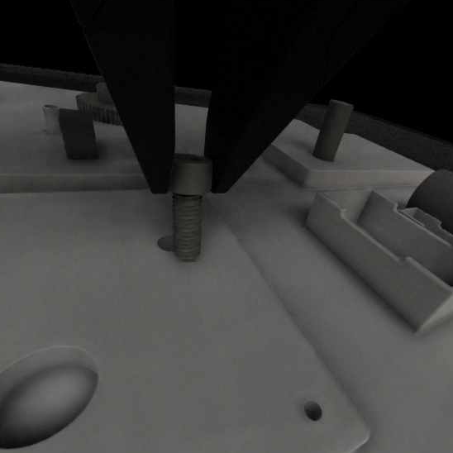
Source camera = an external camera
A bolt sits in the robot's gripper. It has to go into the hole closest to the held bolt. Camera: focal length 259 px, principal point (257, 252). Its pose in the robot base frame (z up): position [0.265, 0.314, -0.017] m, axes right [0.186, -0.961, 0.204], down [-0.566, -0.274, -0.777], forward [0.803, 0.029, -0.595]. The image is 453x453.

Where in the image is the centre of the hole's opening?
(171, 242)

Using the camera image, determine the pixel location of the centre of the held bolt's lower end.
(187, 252)

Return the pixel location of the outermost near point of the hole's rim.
(171, 251)

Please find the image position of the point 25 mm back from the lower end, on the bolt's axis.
(187, 170)

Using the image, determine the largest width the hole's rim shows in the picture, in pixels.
28 px

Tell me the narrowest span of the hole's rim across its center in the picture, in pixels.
16 px

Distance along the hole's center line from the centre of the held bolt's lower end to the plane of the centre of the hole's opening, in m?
0.002 m

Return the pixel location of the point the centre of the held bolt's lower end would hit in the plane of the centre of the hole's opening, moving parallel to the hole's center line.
(186, 258)

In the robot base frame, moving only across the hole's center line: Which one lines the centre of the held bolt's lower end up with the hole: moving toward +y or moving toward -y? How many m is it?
+y, 0.007 m

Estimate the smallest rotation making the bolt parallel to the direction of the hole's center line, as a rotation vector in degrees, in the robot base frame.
[5, -8, 0]

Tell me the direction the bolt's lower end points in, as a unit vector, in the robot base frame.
[-0.14, -0.09, -0.99]

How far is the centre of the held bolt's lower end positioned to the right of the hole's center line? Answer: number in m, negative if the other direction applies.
0.005

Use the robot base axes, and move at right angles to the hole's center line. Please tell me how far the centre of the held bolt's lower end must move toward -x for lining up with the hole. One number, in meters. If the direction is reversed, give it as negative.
-0.005

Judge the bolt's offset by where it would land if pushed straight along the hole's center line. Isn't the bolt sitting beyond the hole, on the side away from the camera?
No

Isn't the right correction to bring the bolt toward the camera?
No

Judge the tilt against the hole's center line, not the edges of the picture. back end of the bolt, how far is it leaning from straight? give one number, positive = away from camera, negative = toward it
+9.4°

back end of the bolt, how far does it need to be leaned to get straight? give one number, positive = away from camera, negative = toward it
-9.4°
